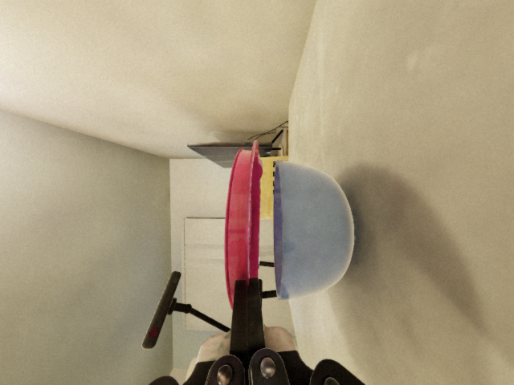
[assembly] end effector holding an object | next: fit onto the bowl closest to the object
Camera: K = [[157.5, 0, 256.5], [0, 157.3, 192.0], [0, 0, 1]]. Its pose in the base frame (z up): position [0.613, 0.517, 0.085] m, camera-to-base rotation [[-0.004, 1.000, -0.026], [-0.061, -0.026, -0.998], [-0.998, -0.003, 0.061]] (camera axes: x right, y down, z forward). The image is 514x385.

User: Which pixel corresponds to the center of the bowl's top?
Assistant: x=275, y=224

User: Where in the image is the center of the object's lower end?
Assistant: x=262, y=222

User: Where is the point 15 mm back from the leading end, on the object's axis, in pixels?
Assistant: x=248, y=222

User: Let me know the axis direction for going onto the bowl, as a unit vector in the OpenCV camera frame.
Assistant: [1.00, 0.00, -0.06]

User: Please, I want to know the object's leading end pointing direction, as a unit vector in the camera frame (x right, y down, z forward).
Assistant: [1.00, 0.01, -0.06]

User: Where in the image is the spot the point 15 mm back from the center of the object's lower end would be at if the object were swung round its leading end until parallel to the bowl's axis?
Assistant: x=248, y=222

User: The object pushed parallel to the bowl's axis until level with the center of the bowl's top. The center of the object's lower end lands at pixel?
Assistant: x=276, y=223

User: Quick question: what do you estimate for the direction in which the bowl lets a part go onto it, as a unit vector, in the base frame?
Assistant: [0.00, 0.00, -1.00]

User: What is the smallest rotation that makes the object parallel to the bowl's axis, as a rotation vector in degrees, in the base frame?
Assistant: [0, 0, 0]

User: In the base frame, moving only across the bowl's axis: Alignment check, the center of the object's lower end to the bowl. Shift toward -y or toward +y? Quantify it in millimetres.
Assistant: Can't tell exactly from this view: somewhere between 19.0 mm -y and 8.0 mm +y. I'd look again from closer, or from another side.
